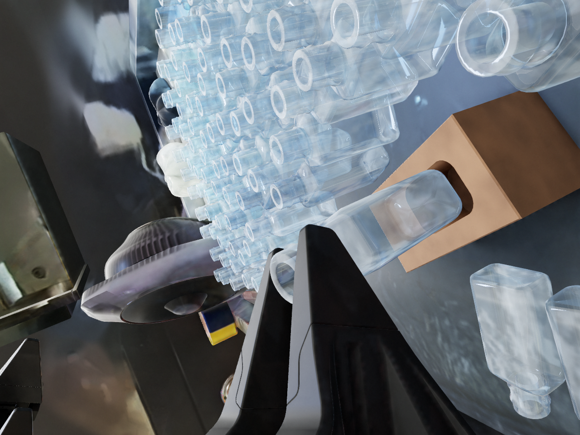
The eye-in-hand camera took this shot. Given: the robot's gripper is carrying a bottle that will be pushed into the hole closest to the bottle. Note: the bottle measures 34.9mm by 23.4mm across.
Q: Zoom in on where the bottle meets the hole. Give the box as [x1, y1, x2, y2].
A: [180, 30, 530, 380]
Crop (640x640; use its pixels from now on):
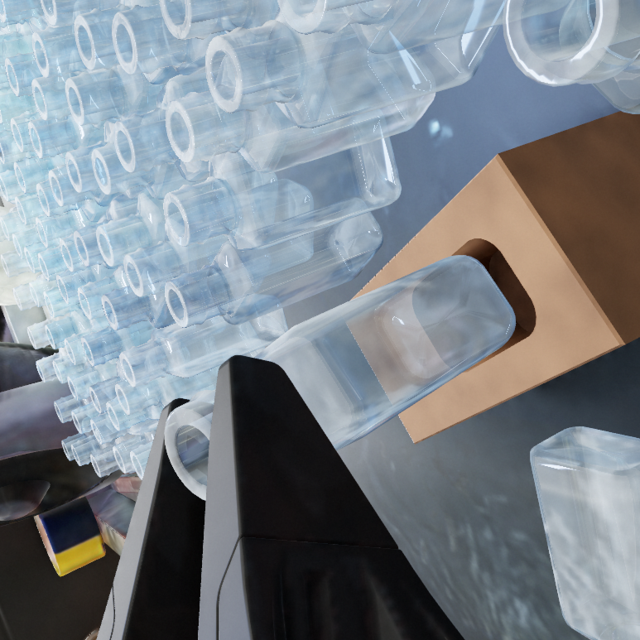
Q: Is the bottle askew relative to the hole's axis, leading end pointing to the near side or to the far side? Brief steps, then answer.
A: If it were straight, the bottle would be seen about 51° from end-on
It's seen about 35° from end-on
Its back end leans 51 - 35 = 16° to the near side, so its leading end points to the far side
Answer: far side
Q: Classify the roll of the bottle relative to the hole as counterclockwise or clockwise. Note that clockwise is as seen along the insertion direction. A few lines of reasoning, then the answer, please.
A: Across its leading end, its midline runs from [419, 280] to [471, 359]
Matched to the hole, that would run from [418, 281] to [472, 358]
So it's rolled about 2° clockwise
Answer: clockwise
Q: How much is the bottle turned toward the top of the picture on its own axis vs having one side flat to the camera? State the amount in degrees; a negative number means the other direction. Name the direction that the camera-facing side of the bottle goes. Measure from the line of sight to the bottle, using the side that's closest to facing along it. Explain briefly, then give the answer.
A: Across its leading end, its midline runs from [419, 280] to [471, 359]
Square to the camera, that would run from [420, 279] to [469, 360]
So it's rolled about 2° toward the top of the picture
Answer: +2
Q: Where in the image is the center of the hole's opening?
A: [467, 309]
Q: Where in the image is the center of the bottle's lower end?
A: [445, 319]
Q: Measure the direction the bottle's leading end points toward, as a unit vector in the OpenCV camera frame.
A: [0.73, -0.31, 0.61]
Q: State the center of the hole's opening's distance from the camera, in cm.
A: 18.7 cm
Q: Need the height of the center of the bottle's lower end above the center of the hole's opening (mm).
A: 7.1
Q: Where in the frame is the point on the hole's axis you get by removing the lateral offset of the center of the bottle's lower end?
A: [446, 319]
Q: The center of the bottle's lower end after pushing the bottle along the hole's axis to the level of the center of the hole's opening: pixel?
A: [466, 309]
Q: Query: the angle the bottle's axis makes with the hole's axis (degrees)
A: 16
